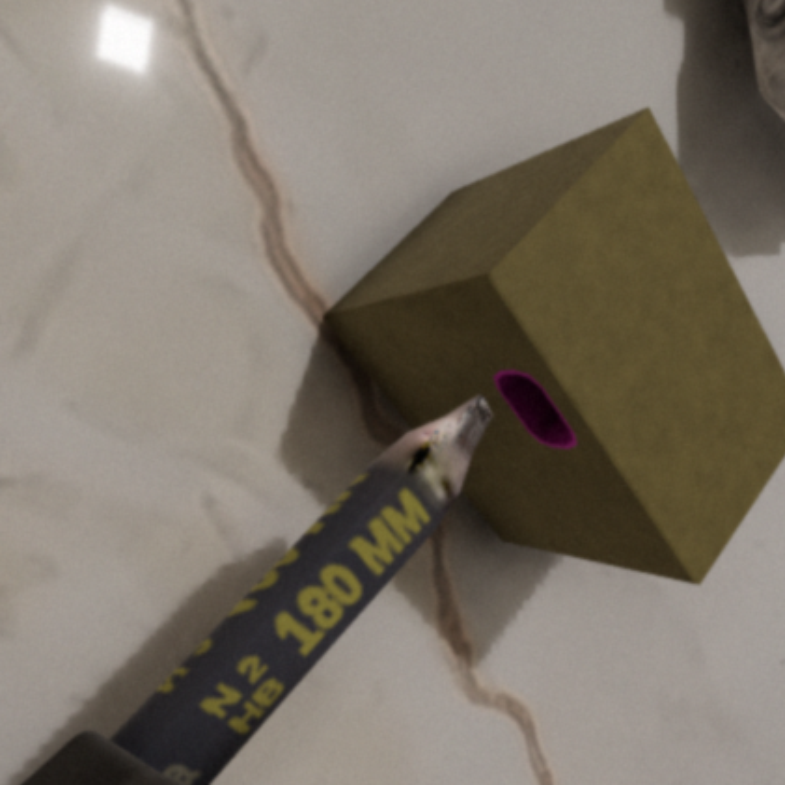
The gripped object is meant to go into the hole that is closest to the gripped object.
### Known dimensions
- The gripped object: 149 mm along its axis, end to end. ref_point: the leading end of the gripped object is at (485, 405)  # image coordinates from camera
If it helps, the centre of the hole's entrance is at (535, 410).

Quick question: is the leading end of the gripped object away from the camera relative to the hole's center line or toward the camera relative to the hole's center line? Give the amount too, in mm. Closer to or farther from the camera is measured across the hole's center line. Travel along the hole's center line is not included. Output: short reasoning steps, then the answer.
Leading end at (485, 405), hole at (535, 410)
Gap along the axis ≈ 11.4 mm
Pushed straight in, it lands at (529, 355)
Its miss has a component of 38.4 px toward the camera
Scale that way ≈ 3.1 px/mm
Offset = 38.4 / 3.1 = 12.4 mm
So: toward, 12.4 mm
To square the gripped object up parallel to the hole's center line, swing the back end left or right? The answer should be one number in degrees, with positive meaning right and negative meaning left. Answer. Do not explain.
1
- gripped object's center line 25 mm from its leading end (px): (374, 525)
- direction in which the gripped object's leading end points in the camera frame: [0.64, -0.70, 0.32]
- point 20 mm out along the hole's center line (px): (463, 495)
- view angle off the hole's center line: 62°
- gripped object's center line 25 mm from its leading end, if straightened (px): (378, 527)
